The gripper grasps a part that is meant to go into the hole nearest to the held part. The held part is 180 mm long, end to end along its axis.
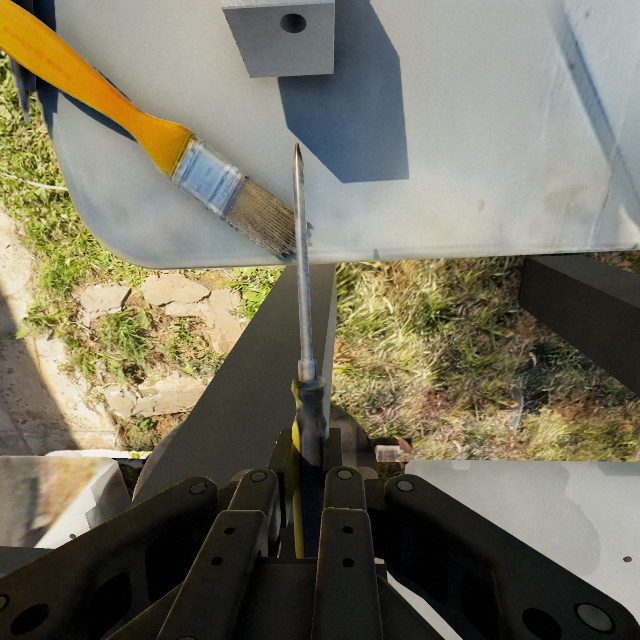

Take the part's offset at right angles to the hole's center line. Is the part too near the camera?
No
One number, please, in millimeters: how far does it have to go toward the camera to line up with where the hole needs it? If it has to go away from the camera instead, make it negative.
+5.6 mm
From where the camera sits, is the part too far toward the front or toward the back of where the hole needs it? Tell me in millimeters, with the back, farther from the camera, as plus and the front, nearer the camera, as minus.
+5.6 mm
